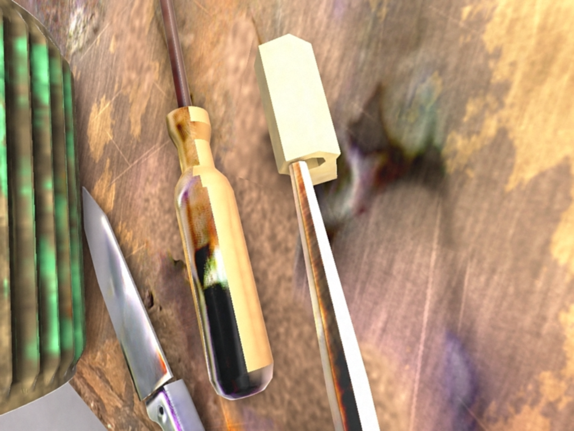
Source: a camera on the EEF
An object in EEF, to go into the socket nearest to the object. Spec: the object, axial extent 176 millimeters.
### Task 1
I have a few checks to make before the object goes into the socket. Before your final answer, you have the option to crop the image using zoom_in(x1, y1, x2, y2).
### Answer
zoom_in(240, 130, 370, 260)
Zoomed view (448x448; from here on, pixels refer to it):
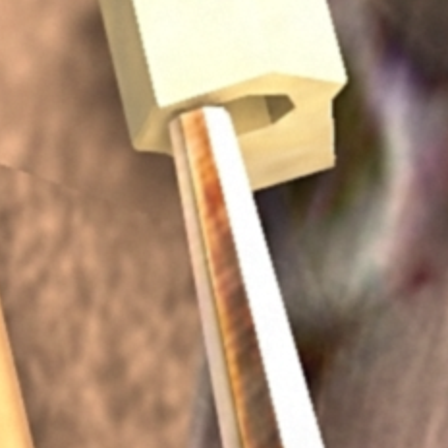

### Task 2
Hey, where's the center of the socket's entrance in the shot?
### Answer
(238, 117)

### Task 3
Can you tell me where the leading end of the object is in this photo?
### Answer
(198, 118)

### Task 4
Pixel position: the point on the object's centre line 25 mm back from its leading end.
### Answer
(255, 372)

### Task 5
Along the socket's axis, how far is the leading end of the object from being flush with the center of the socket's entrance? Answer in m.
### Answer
0.0010 m

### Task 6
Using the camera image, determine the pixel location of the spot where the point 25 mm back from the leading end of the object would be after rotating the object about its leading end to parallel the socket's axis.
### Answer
(260, 370)

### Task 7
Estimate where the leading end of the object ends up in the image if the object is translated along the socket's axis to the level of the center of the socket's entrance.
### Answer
(196, 108)

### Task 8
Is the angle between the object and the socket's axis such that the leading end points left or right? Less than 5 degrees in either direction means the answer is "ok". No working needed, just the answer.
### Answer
ok

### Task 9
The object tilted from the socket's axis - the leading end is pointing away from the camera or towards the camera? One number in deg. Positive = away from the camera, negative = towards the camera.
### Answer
-1

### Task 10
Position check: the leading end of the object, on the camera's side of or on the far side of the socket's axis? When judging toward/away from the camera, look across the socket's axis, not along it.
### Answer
Camera's side

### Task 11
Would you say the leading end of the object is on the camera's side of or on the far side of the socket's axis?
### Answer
Camera's side
